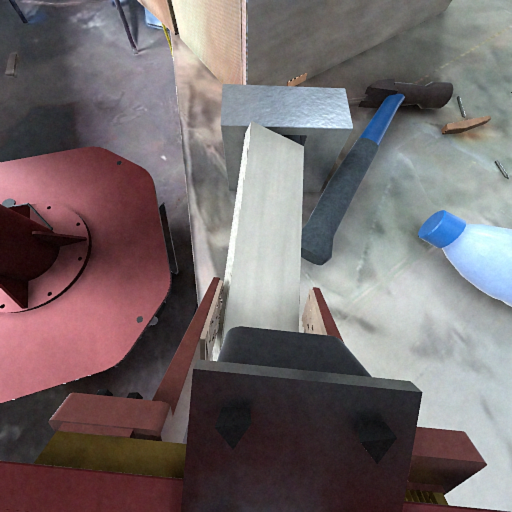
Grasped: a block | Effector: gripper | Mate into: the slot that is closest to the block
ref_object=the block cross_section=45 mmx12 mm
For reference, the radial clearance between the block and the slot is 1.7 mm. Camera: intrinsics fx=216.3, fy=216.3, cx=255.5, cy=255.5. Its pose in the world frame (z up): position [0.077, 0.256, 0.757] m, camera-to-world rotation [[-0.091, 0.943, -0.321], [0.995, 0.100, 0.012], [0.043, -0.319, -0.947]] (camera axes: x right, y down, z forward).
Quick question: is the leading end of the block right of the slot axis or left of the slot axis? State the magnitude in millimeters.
1.0 mm right

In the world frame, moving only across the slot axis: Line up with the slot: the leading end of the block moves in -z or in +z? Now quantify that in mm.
5.2 mm -z

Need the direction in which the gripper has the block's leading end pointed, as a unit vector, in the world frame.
[-1.00, 0.00, 0.00]

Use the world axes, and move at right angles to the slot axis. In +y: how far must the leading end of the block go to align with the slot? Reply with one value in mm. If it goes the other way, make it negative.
-0.1

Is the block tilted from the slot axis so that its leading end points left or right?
right

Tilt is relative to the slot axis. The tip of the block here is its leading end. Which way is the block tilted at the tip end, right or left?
Right

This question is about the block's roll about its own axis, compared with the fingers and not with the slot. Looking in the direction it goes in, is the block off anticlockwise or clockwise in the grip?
clockwise

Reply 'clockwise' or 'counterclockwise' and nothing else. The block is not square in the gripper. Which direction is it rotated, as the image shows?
clockwise

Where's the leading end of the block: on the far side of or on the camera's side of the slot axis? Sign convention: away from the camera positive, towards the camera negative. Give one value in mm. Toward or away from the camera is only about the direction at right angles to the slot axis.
-5.2

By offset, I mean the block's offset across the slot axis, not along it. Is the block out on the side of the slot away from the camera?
No

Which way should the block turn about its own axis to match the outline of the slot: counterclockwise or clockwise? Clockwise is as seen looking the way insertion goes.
counterclockwise

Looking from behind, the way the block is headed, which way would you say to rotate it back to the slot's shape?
Counterclockwise.

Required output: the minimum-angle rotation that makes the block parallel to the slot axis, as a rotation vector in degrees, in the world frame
[0, 0, 6]

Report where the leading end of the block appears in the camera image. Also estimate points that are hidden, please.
(275, 139)

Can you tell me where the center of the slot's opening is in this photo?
(274, 142)

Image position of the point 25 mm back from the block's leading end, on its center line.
(273, 166)

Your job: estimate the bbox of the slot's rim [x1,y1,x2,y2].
[243, 133, 307, 151]

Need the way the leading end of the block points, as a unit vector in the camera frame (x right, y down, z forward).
[0.09, -0.94, 0.32]

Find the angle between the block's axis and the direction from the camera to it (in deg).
42.7

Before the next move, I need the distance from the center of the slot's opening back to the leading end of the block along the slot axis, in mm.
2.6

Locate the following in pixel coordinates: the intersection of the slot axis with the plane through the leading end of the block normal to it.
(274, 145)

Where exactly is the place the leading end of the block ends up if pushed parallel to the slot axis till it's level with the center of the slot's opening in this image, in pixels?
(275, 137)

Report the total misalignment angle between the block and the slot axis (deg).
6.1
